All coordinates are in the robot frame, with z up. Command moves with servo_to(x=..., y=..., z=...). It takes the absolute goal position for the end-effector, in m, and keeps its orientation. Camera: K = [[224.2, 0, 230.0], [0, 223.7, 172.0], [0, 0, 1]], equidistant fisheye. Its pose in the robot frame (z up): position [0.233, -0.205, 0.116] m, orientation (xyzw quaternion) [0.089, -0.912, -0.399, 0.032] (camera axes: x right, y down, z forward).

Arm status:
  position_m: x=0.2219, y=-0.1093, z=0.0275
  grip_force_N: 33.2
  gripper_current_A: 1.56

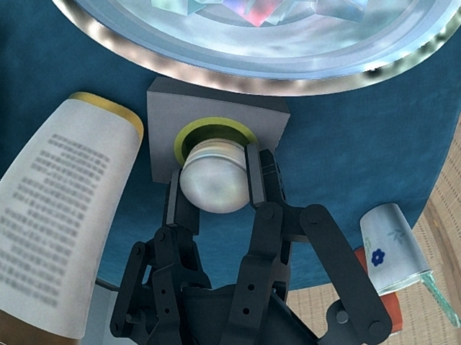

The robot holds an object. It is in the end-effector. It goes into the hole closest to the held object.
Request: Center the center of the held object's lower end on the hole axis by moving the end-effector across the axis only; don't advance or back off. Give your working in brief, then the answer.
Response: Now at x=0.2219, y=-0.1093, z=0.0275
Move by x=0.0037, y=-0.0073, z=0.0000
x: 0.2219 + 0.0037 = 0.2256
y: -0.1093 - 0.0073 = -0.1166
z: 0.0275 + 0.0000 = 0.0275
So: servo_to(x=0.2256, y=-0.1166, z=0.0275)

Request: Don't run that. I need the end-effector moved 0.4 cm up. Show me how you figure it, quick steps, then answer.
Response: Now at x=0.2219, y=-0.1093, z=0.0275
Move by x=0.0000, y=0.0000, z=0.0040
x: 0.2219 + 0.0000 = 0.2219
y: -0.1093 + 0.0000 = -0.1093
z: 0.0275 + 0.0040 = 0.0315
So: servo_to(x=0.2219, y=-0.1093, z=0.0315)

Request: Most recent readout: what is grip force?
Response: 33.2 N
